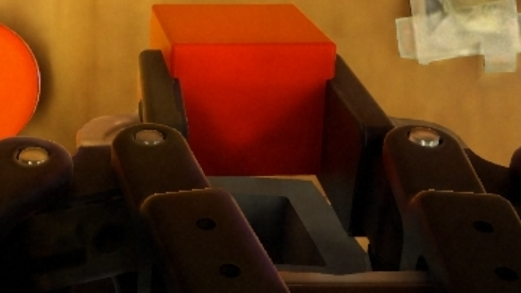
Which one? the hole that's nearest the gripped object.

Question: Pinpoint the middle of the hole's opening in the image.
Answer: [224, 223]
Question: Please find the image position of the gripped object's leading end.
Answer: [231, 144]
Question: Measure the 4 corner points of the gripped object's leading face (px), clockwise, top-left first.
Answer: [148, 116], [286, 115], [329, 176], [164, 179]
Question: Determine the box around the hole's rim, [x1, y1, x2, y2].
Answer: [136, 187, 331, 267]
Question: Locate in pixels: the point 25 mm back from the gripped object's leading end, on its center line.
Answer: [237, 35]
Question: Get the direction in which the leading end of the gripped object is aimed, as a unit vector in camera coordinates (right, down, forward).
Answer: [-0.01, 0.96, 0.27]
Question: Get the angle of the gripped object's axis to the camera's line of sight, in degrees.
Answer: 66°
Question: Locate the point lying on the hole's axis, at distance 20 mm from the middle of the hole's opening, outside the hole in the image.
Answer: [233, 134]
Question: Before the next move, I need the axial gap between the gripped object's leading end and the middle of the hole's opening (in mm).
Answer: 15.4 mm
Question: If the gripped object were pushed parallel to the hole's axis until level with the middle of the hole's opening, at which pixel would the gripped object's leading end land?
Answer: [224, 209]
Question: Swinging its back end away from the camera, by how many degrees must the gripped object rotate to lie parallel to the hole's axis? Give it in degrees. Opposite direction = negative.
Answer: 6
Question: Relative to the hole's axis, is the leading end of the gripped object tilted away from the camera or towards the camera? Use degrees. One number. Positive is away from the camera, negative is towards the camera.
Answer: 6
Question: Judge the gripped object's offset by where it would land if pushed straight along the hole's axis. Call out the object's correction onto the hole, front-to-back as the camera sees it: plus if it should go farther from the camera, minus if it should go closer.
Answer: -7.5 mm
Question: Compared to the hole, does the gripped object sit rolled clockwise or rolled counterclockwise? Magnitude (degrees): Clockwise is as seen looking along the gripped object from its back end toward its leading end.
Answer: Counterclockwise, 2°
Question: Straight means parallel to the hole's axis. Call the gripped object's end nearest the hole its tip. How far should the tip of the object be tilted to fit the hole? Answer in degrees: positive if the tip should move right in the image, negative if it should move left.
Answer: -3°
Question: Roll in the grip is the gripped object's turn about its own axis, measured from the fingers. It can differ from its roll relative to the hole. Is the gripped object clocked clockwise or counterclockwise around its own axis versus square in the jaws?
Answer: Counterclockwise
